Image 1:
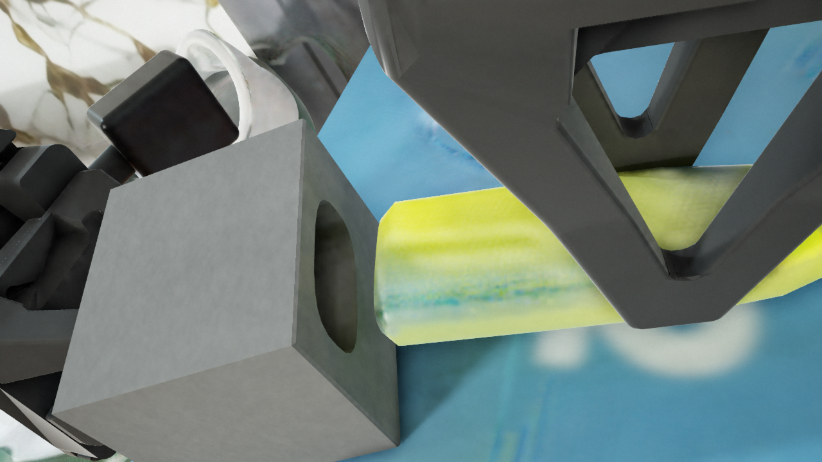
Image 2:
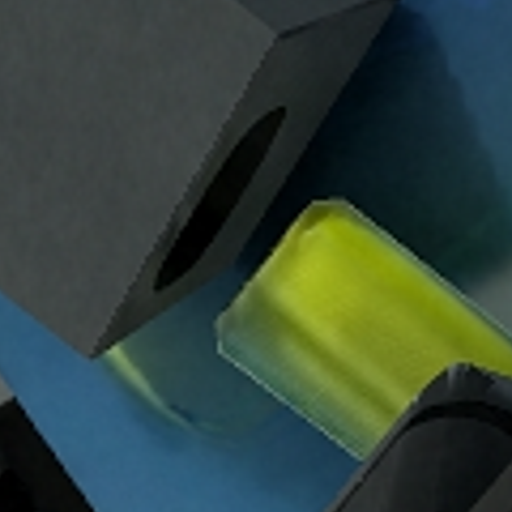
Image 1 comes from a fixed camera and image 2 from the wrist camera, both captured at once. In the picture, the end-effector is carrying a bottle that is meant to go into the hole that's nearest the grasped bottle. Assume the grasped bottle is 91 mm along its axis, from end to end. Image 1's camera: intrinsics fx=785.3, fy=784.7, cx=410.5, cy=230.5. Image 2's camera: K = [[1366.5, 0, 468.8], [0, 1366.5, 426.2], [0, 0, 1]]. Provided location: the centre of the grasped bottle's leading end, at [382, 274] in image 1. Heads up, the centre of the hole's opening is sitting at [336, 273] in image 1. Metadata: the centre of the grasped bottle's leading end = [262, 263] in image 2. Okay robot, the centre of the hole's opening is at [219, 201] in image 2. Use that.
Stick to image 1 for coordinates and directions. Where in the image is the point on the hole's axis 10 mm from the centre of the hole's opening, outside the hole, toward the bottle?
[386, 258]

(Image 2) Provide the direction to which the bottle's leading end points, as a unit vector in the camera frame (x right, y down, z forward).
[-0.77, -0.60, -0.21]

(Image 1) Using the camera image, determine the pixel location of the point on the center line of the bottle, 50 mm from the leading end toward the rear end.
[672, 240]

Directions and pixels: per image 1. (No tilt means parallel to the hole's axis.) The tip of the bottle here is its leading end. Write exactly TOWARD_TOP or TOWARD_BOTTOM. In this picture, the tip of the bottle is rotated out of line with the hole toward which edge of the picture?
TOWARD_TOP

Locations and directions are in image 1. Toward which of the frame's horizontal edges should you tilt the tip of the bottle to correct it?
Toward the bottom edge

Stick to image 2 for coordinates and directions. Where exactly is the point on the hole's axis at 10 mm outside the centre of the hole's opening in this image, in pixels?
[279, 249]

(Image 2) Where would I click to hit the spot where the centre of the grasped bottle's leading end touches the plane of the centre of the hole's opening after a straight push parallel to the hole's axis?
[208, 220]

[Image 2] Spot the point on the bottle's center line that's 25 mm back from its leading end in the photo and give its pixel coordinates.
[409, 378]

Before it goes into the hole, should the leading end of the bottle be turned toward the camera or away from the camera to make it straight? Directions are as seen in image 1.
away

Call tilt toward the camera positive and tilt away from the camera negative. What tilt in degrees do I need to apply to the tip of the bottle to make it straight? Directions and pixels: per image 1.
-4°

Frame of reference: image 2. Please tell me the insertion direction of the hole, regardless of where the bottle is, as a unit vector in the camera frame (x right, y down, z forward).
[-0.79, -0.62, -0.02]

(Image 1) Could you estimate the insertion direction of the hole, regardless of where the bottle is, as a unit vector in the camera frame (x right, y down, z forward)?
[-0.92, 0.29, 0.26]

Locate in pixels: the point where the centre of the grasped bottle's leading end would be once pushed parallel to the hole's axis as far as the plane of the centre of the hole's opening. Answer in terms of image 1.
[336, 288]

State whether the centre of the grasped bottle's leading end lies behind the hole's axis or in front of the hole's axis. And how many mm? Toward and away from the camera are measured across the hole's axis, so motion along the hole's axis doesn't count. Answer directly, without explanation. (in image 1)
in front, 2.1 mm

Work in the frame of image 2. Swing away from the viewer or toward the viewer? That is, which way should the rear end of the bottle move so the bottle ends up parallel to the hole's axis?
toward

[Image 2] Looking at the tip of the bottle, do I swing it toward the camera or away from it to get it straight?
Away
